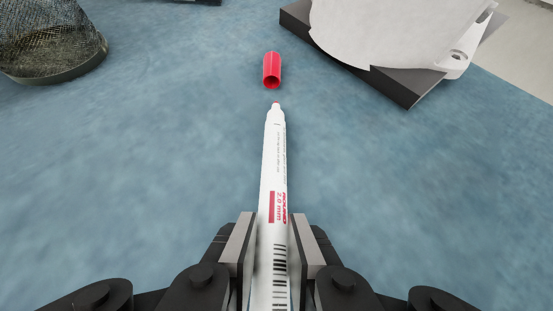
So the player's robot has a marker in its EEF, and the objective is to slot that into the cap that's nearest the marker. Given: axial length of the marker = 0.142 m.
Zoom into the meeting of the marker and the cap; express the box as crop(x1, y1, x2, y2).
crop(230, 40, 330, 140)
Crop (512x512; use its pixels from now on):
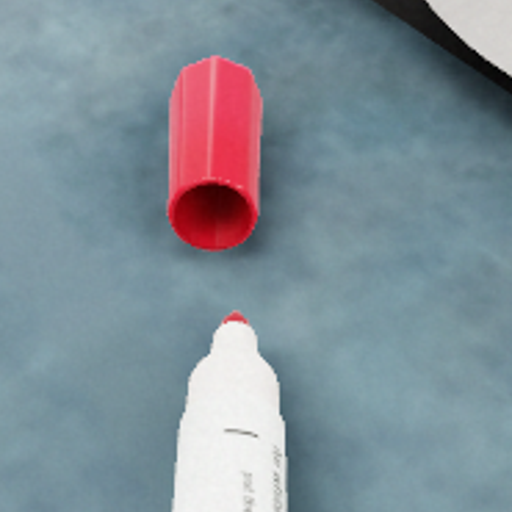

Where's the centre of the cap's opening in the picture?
[212, 216]

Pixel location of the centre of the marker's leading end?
[235, 315]

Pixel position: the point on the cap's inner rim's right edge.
[251, 217]

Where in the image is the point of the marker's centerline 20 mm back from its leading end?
[233, 401]

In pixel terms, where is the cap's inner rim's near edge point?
[212, 183]

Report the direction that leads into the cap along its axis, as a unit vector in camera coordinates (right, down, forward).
[0.01, -0.88, 0.48]

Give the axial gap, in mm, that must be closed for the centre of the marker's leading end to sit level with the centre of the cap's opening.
26.2 mm

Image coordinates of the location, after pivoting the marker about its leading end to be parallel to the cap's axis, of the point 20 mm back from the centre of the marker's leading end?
[234, 417]

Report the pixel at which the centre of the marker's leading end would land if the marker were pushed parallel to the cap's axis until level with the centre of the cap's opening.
[237, 199]

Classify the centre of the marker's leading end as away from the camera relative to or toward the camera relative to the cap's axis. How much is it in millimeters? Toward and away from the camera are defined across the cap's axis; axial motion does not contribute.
3.6 mm toward

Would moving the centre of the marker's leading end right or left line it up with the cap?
left

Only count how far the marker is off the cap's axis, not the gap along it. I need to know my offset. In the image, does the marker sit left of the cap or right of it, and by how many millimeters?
Right of it, 4.1 mm

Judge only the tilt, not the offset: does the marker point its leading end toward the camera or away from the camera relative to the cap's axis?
away

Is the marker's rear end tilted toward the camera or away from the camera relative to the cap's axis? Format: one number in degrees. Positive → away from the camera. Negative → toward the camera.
-9.4

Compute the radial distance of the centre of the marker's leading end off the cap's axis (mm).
5.5
